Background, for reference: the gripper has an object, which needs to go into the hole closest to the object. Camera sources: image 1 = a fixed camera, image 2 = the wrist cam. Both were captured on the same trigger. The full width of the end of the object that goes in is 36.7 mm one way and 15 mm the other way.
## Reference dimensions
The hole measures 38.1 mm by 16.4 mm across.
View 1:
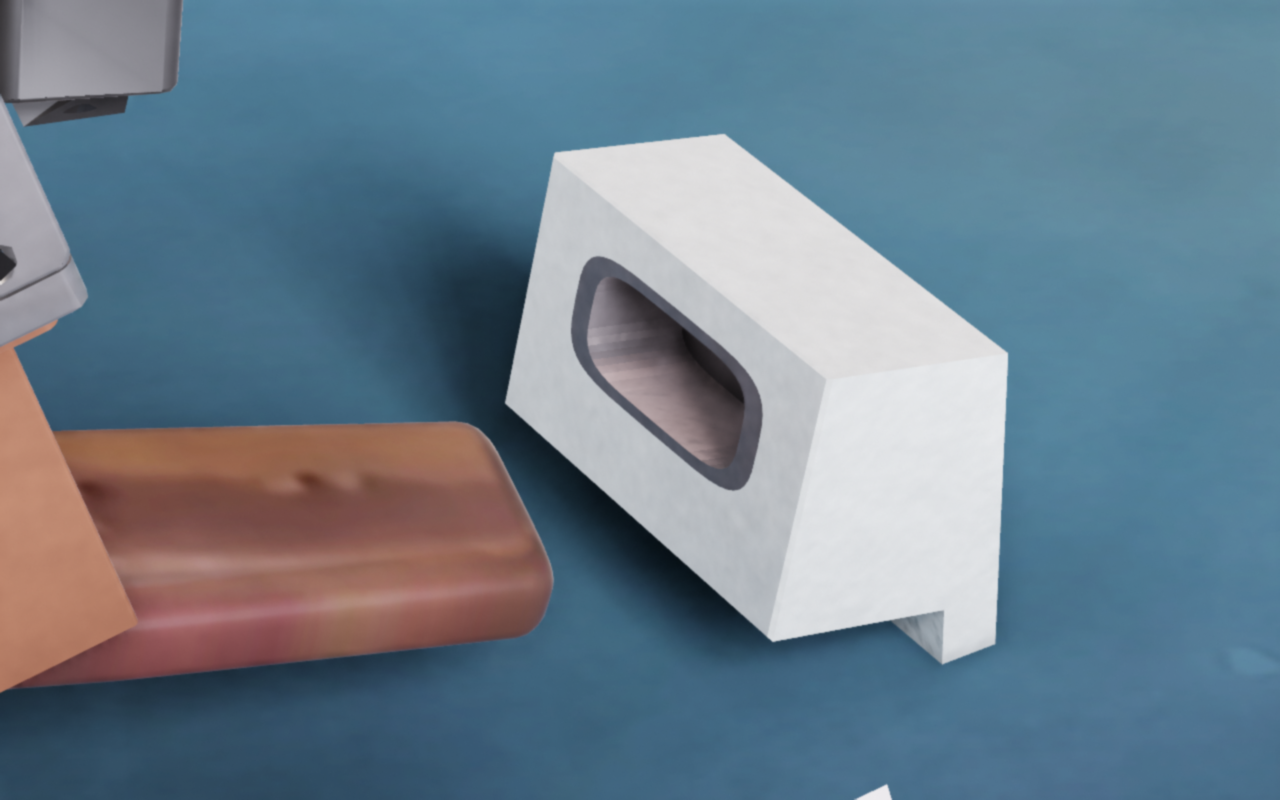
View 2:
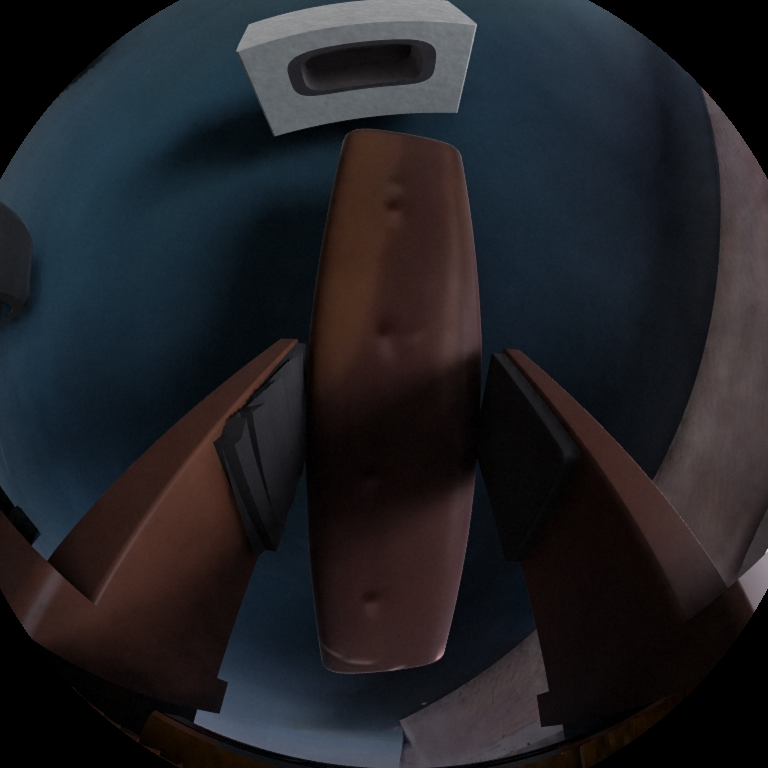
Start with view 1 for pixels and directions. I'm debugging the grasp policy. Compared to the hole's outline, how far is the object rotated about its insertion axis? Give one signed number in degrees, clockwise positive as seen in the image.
11°
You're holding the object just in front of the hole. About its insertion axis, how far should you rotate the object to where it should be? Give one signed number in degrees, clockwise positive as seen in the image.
-11°
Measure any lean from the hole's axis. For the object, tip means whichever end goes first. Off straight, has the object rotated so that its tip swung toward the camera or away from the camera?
Toward the camera
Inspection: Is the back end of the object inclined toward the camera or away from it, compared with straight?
The back end is inclined 10° away from the camera.
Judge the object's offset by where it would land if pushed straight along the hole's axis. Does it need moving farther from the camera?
No.
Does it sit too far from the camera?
Yes.
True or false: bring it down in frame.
False
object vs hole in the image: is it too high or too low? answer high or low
low
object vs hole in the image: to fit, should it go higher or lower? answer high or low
high
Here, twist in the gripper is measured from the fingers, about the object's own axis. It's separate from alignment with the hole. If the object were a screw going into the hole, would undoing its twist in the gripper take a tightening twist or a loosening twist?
It would take a loosening twist of 12 degrees.
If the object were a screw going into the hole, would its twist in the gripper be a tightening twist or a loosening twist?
It would be a tightening twist of 12 degrees.
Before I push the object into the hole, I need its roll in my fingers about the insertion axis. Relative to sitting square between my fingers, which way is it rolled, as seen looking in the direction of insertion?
Clockwise
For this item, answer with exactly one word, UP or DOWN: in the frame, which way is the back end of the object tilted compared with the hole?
UP
